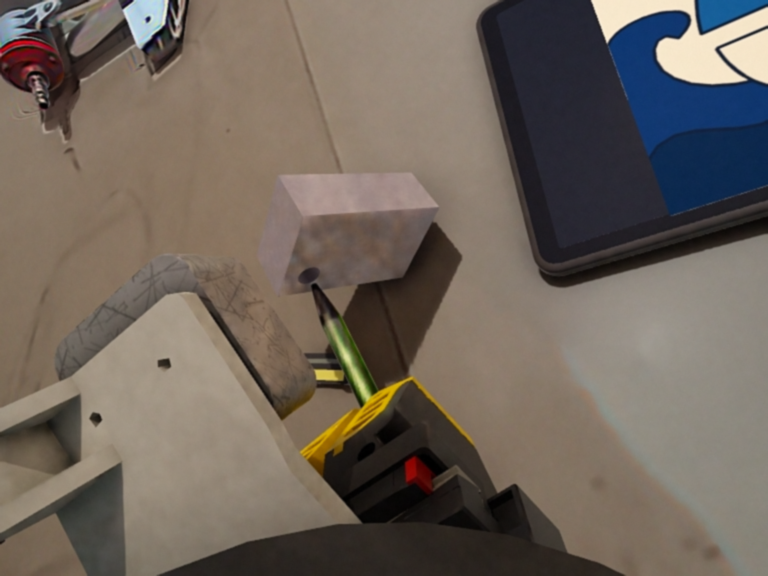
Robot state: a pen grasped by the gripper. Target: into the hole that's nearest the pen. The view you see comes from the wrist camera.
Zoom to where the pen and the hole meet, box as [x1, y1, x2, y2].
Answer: [260, 250, 360, 350]
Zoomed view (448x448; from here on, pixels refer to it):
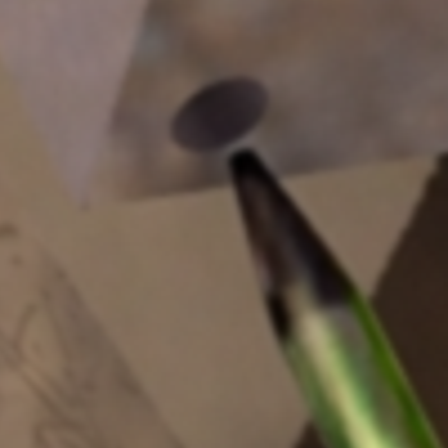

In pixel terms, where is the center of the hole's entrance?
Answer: [220, 115]

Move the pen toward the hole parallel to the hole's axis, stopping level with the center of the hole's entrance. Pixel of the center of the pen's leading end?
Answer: [219, 117]

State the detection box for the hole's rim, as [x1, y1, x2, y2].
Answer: [170, 77, 269, 151]

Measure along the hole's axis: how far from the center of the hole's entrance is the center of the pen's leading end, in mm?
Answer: 4.7 mm

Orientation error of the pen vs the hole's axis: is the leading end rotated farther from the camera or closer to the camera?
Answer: Closer

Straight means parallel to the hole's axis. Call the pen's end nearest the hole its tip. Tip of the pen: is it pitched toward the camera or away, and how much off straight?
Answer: Toward, 3.0°

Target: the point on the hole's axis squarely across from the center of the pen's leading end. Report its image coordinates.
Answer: [238, 147]

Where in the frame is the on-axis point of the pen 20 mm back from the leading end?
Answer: [314, 306]

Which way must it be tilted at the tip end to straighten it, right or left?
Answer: left

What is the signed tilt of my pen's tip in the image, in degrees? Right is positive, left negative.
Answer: 2.7°
